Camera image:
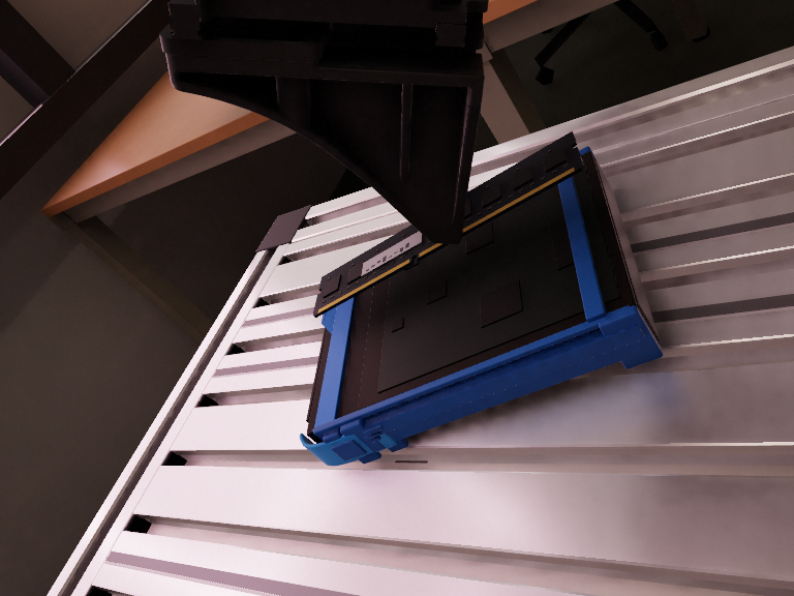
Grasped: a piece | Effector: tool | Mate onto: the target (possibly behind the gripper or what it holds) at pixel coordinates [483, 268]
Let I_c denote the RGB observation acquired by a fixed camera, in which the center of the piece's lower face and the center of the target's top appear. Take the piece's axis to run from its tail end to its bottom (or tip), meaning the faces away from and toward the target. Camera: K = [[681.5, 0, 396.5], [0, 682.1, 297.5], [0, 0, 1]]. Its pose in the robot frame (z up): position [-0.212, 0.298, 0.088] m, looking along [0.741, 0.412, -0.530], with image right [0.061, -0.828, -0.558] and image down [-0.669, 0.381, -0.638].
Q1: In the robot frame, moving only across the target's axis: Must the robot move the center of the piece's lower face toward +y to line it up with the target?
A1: no
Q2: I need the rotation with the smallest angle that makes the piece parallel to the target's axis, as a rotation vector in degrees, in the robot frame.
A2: [2, -3, 0]
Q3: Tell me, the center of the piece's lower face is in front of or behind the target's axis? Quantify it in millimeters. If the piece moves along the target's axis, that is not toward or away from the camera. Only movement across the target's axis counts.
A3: behind, 14.3 mm
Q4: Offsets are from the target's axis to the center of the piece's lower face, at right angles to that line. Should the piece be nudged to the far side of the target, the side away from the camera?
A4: No
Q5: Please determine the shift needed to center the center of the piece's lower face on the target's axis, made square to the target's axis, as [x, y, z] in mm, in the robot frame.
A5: [-11.1, -10.9, 0.0]
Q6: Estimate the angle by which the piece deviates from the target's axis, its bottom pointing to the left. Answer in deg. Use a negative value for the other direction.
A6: -1
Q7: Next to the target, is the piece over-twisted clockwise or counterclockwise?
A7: counterclockwise
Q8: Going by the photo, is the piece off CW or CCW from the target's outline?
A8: It's off 2° CCW.
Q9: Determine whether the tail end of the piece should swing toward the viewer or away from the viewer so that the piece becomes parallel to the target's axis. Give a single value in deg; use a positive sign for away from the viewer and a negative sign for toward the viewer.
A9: -3
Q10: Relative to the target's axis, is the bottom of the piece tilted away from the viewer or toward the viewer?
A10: toward
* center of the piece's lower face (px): (438, 233)
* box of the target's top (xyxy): [374, 149, 623, 402]
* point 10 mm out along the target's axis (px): (471, 253)
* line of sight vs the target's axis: 55°
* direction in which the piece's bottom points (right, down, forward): [0.59, 0.65, 0.48]
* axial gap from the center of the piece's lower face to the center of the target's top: 19.2 mm
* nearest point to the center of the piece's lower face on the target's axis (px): (460, 238)
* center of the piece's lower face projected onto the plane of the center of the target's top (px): (461, 262)
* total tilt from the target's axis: 4°
